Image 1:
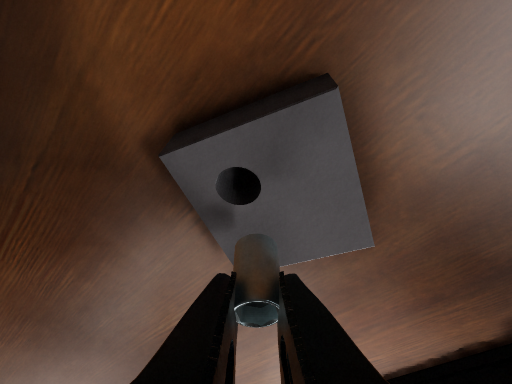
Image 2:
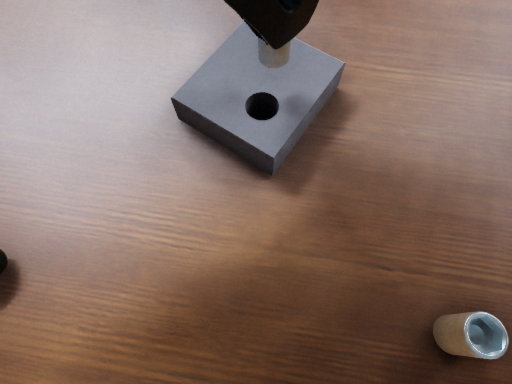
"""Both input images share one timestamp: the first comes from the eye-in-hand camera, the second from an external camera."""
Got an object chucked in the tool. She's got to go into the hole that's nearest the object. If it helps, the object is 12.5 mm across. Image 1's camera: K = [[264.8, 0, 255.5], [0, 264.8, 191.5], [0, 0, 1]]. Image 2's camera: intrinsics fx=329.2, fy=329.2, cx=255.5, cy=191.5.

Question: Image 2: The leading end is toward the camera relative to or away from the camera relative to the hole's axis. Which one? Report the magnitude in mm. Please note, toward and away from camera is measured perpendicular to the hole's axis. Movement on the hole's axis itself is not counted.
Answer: Away, 11.3 mm
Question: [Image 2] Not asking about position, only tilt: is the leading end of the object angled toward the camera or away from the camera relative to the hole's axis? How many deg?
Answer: Toward, 4°
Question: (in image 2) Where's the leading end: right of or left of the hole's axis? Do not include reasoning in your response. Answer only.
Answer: Right
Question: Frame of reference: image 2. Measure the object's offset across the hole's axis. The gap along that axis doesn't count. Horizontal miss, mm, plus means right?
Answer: 4.2 mm
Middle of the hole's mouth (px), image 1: x=238, y=186
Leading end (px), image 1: x=256, y=247
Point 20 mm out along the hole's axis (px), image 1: x=229, y=230
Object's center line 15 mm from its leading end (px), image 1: x=257, y=293
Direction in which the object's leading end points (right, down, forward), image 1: [-0.01, -0.59, 0.81]
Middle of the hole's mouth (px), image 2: x=262, y=105
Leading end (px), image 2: x=273, y=57
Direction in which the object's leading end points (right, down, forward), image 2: [0.03, 0.44, 0.90]
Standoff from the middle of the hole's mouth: 16.4 mm
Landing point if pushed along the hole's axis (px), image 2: x=272, y=85
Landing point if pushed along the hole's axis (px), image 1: x=258, y=211
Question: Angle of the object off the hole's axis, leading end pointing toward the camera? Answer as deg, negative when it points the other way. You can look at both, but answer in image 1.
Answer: 0
